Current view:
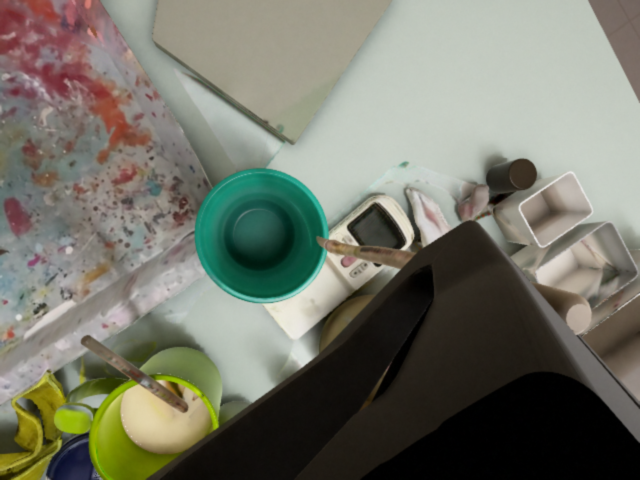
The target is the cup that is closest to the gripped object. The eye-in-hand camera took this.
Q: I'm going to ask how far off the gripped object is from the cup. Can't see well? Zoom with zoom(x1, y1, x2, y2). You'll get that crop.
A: zoom(110, 80, 440, 410)
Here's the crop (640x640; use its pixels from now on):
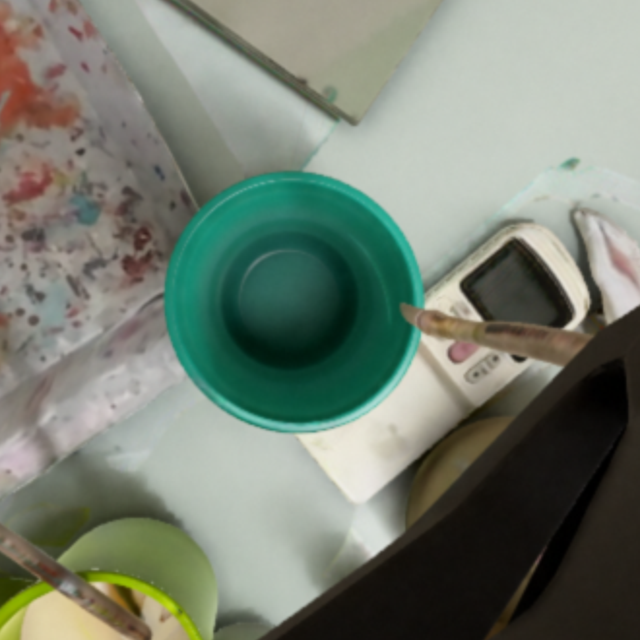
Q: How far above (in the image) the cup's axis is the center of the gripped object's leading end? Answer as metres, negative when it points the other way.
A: -0.0022
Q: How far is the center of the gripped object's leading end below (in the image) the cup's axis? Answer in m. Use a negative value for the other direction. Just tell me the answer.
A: +0.0022
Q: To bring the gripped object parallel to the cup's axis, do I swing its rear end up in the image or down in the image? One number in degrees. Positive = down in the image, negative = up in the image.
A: -1.0
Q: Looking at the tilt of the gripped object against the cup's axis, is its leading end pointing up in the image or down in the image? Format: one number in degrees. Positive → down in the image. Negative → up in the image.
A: -1.0
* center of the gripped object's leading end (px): (403, 310)
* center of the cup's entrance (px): (297, 303)
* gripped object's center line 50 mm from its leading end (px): (431, 318)
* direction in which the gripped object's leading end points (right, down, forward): [-0.15, -0.04, 0.99]
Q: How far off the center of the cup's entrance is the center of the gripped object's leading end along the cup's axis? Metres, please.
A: Unclear from nearly end-on: probably 0.0040 to 0.0310 m. A look from the side would help.
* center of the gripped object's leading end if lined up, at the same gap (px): (297, 303)
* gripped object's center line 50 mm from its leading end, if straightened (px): (431, 314)
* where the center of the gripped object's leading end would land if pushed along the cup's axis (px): (397, 309)
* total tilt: 1.0°
